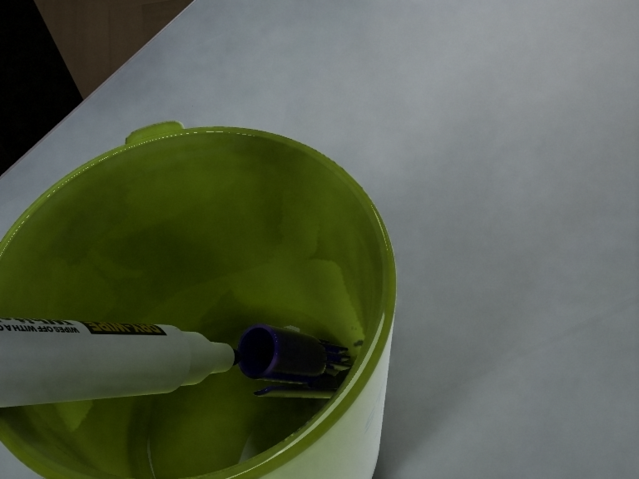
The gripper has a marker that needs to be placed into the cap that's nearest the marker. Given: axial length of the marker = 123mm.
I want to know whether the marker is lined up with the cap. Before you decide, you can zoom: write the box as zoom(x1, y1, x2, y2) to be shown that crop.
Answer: zoom(160, 310, 310, 460)
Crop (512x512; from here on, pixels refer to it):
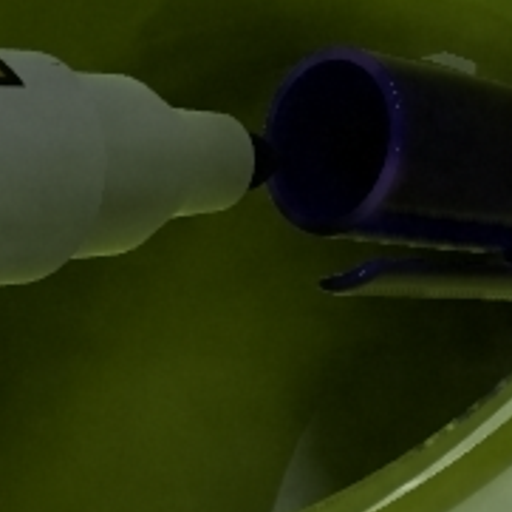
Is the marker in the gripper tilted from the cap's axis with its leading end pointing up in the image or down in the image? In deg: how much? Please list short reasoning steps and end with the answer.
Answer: Leading end at (275, 160)
20 mm back along its center line: (104, 164)
If it were straight, that would be at (81, 131)
The difference has a component of 28.5 px down in the image
At about 14.62 px/mm, that's 28.5 / 14.62 = 1.9 mm
Its rear end leans asin(1.9 / 20) = 5° that way, so its leading end points up in the image
Answer: up, 5°
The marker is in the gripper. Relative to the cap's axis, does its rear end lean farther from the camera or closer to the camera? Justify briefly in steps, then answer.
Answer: Leading end at (275, 160)
20 mm back along its center line: (104, 164)
If it were straight, that would be at (81, 131)
The difference has a component of 25.9 px closer to the camera
At about 9.5 px/mm, that's 25.9 / 9.5 = 2.7 mm
Its rear end leans asin(2.7 / 20) = 8° that way, so its leading end points farther from the camera
Answer: closer
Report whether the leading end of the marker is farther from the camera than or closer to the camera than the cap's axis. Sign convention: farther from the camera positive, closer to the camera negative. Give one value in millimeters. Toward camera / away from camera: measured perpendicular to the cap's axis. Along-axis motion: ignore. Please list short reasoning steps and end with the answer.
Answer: Leading end at (275, 160), cap at (328, 139)
Gap along the axis ≈ 7.9 mm
Pushed straight in, it lands at (342, 170)
Its miss has a component of 19.0 px closer to the camera
Scale that way ≈ 9.03 px/mm
Offset = 19.0 / 9.03 = 2.1 mm
Answer: -2.1
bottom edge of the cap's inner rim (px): (314, 221)
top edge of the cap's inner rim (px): (342, 59)
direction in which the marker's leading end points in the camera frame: [0.48, 0.16, 0.86]
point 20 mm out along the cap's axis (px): (150, 109)
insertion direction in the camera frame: [0.58, 0.26, 0.77]
